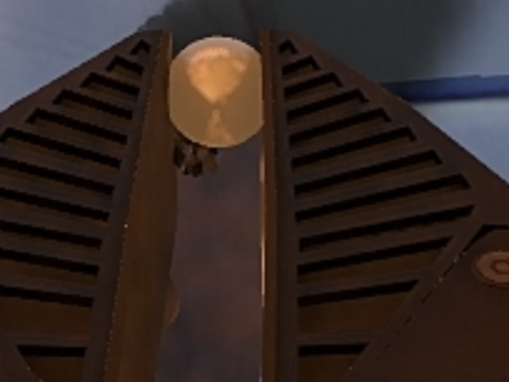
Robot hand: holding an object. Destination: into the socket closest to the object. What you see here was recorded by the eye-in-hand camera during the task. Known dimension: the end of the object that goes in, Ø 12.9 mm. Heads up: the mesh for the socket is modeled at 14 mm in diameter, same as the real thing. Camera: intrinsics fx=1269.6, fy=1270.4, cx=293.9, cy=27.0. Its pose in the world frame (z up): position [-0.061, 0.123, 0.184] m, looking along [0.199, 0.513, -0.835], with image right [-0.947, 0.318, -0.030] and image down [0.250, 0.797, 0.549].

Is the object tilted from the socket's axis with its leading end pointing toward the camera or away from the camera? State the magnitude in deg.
Away, 5 degrees
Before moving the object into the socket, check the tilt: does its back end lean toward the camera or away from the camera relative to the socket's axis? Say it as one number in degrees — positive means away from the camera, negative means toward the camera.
-5
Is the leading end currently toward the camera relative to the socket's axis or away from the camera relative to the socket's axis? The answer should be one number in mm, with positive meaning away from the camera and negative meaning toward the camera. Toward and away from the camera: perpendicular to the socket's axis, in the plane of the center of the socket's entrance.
4.0
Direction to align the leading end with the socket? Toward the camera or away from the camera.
Toward
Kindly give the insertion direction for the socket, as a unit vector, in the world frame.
[0.64, 0.77, 0.00]
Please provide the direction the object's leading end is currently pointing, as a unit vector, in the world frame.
[0.61, 0.79, -0.08]
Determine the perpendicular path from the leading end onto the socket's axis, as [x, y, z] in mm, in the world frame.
[0.8, -0.6, 3.9]
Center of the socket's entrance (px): [130, 293]
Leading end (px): [184, 173]
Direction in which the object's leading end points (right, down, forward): [-0.33, 0.74, 0.59]
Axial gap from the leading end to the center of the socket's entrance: 19.4 mm
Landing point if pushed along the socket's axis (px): [140, 274]
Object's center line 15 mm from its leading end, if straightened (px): [222, 86]
